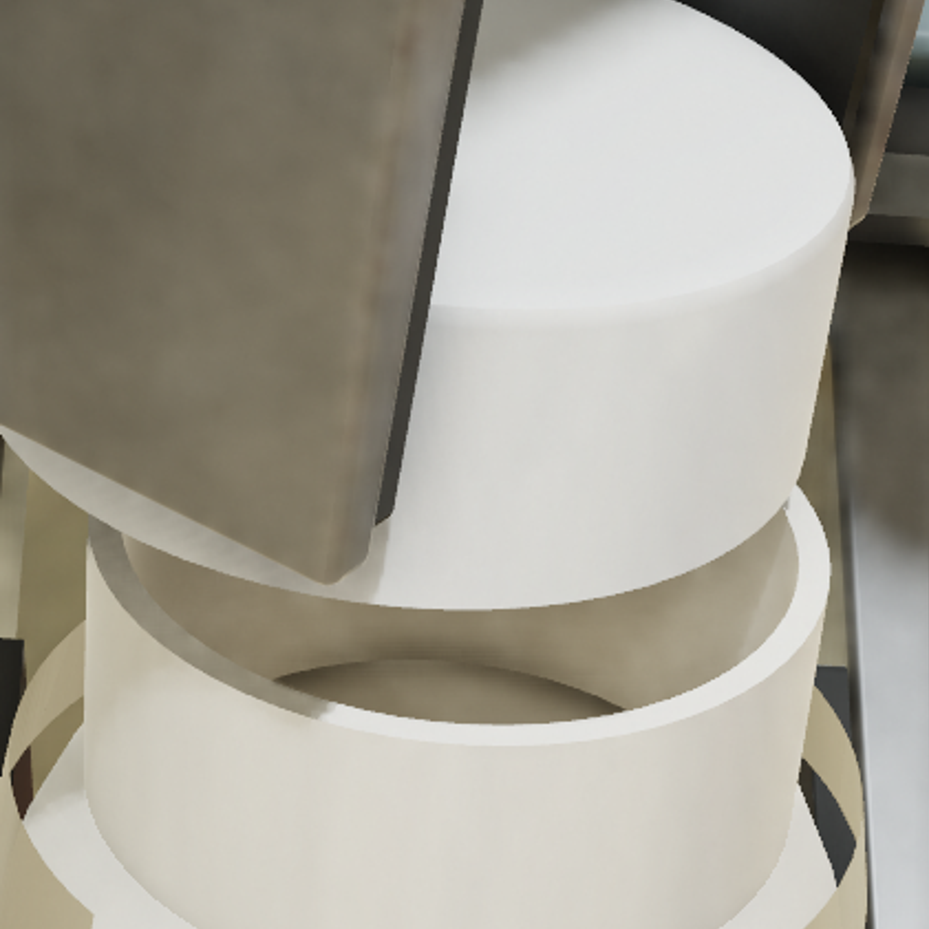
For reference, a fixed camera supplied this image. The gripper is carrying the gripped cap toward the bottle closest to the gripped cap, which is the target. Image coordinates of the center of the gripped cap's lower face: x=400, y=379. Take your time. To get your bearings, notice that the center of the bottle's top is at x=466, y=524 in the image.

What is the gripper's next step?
Shift the gripped cap 4.9 mm right and 7.5 mm towards the camera. Then push it straight on.
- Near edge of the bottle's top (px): x=451, y=740
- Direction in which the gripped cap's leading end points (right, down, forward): [-0.17, 0.83, 0.53]
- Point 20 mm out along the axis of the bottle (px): x=492, y=240
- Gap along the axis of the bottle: 5.8 mm
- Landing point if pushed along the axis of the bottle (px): x=394, y=457
